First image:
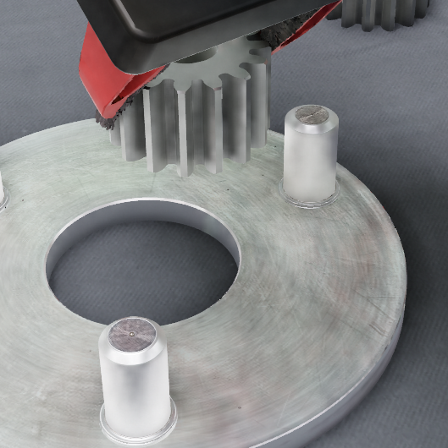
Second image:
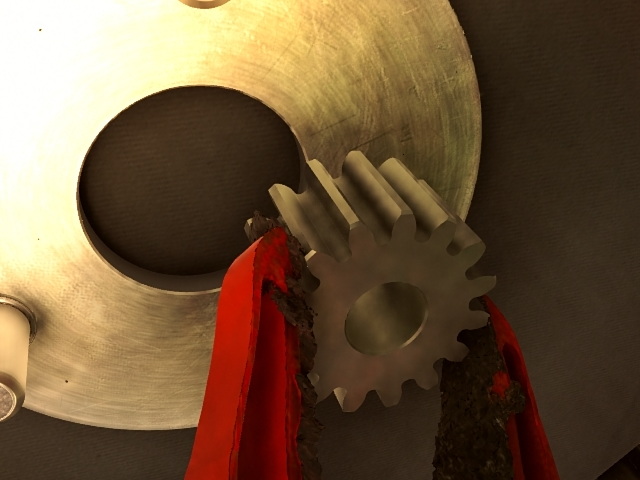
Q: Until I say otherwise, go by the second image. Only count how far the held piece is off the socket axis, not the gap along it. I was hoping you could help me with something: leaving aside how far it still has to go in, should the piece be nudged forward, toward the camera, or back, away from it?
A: forward

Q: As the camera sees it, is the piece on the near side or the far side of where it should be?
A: the far side

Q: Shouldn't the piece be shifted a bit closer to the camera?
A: Yes

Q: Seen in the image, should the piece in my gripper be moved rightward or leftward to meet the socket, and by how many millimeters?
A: Leftward, 22.6 mm

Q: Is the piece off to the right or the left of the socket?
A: It's off to the right.

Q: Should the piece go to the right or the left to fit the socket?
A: It should go to the left.
